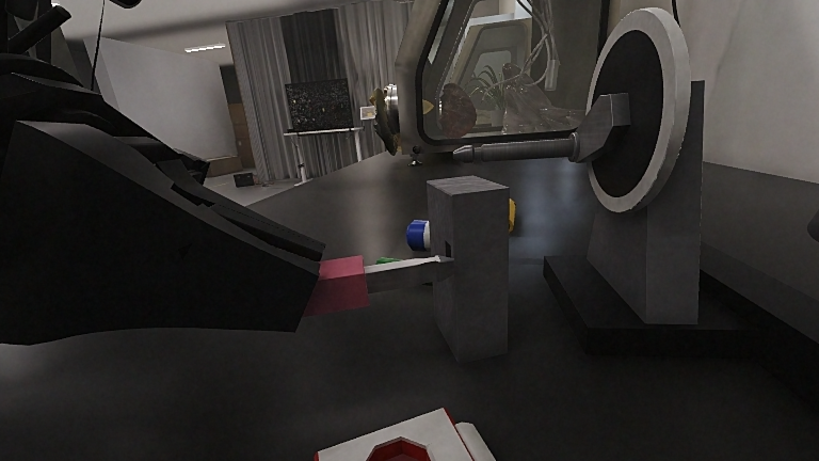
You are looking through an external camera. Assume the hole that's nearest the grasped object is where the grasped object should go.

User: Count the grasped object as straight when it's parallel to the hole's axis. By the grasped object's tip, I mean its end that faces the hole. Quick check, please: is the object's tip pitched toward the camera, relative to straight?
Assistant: Yes

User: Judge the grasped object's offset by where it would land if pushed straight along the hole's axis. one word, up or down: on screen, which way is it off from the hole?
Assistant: down

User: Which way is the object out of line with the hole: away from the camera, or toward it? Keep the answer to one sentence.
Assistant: It is out of line toward the camera.

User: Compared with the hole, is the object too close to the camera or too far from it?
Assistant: Too close

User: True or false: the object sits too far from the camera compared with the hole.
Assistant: False
